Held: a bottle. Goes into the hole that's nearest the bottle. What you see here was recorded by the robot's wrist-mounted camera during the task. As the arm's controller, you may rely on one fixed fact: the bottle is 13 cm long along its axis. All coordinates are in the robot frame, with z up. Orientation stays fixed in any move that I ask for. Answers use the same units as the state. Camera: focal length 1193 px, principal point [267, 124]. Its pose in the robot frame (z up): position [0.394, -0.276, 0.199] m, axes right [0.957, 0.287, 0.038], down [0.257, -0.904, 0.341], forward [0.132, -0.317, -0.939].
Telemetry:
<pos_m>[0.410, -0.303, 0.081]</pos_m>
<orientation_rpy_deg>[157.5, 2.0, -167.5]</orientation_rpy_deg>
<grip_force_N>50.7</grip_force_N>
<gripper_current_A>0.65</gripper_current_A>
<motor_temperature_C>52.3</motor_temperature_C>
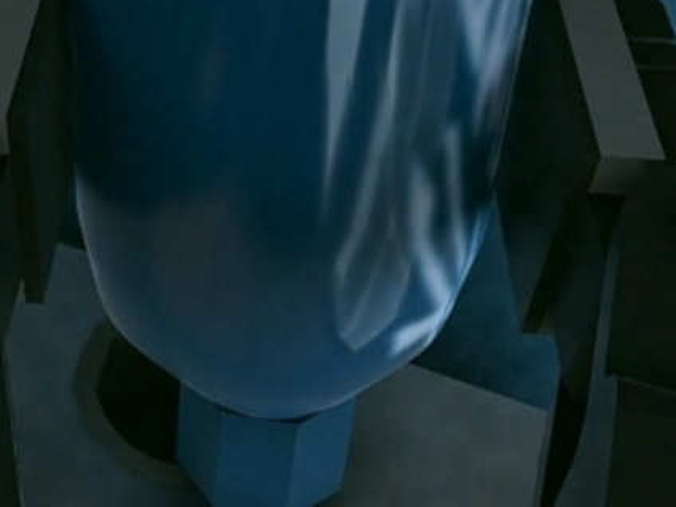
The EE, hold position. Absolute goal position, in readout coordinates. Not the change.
[0.410, -0.303, 0.081]
